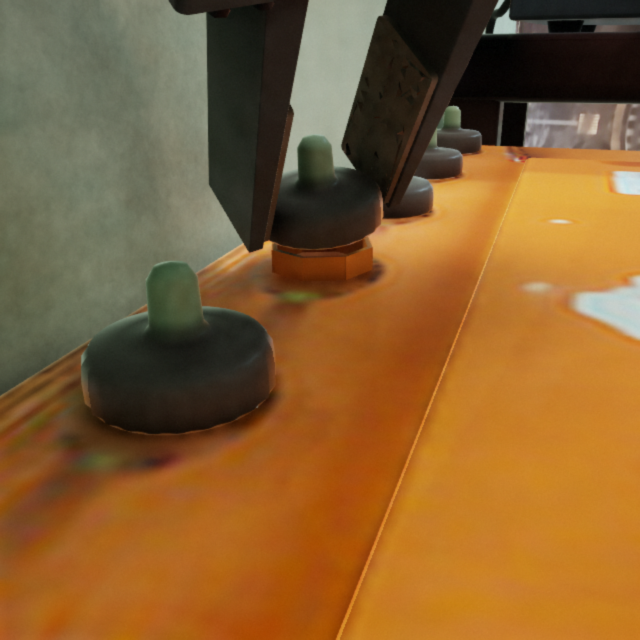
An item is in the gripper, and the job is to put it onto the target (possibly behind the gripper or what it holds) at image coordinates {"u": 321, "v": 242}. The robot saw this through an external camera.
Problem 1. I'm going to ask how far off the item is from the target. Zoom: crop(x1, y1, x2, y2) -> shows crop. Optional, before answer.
crop(220, 100, 420, 300)
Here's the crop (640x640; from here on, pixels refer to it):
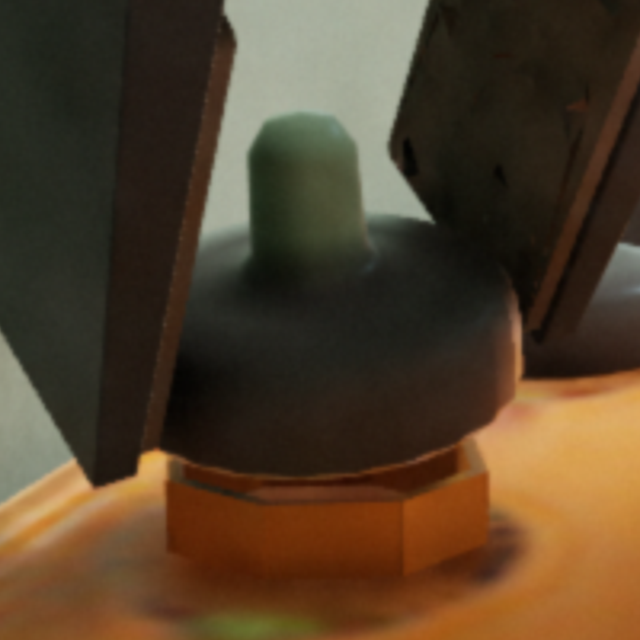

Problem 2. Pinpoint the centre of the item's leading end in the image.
x=319, y=390

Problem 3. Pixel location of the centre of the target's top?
x=323, y=456

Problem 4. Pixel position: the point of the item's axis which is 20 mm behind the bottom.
x=303, y=172

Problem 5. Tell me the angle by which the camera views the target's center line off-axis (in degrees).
73.9°

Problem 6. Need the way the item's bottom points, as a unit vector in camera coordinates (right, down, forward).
[0.07, 0.83, 0.55]

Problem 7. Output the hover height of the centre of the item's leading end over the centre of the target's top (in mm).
6.1 mm

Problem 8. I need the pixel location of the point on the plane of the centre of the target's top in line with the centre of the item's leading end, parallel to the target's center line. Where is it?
x=320, y=456

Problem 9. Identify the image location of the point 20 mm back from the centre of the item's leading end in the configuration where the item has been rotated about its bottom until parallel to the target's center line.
x=316, y=160

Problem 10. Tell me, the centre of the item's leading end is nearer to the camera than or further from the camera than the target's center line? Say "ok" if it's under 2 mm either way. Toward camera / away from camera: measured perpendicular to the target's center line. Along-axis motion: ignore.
ok

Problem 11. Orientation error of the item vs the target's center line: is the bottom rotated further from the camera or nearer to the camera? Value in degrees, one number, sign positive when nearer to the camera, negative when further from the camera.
-11.0

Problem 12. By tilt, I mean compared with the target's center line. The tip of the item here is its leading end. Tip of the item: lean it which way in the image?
Left
